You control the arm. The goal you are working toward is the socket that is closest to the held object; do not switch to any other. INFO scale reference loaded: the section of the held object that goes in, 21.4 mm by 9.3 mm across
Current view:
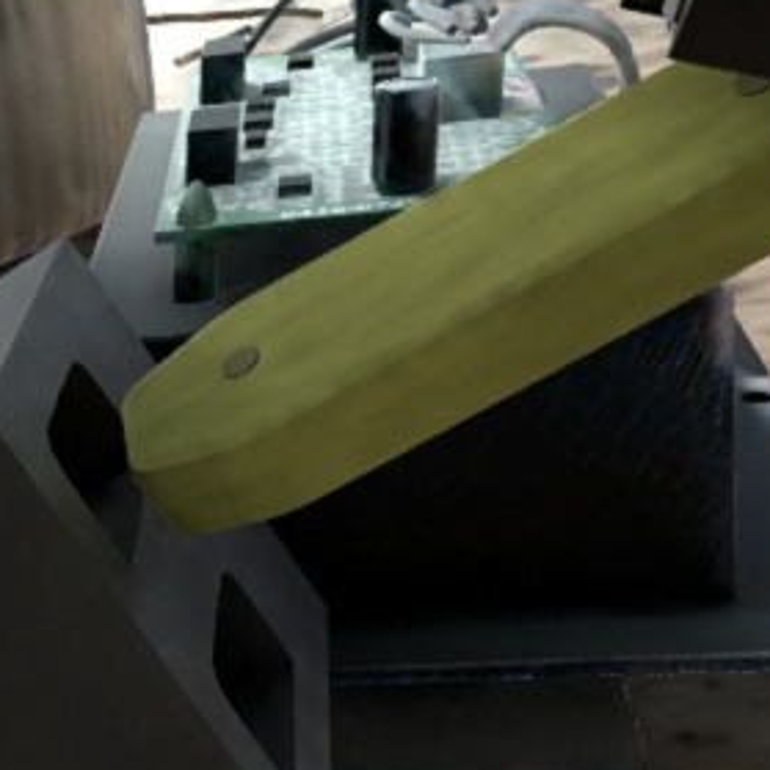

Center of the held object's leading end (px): (141, 466)
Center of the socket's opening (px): (100, 451)
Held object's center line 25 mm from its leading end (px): (388, 336)
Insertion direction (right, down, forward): [-0.79, 0.50, 0.37]
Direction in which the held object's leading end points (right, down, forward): [-0.81, 0.46, 0.35]
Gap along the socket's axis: 2.9 mm
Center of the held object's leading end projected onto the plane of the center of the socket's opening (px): (114, 482)
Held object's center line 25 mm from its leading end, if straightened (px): (380, 324)
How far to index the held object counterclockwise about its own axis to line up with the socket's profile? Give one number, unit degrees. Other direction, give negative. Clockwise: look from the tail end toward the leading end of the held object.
-19
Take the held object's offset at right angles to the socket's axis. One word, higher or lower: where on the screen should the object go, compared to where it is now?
higher
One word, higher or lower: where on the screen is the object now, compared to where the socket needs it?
lower
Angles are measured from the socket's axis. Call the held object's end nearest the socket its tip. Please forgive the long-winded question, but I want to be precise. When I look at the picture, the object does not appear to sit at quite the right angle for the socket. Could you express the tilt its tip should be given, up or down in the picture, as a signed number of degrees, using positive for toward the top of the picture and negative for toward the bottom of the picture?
-3°
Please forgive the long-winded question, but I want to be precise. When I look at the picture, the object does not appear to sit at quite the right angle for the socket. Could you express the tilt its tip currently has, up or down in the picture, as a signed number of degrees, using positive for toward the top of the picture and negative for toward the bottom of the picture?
+3°
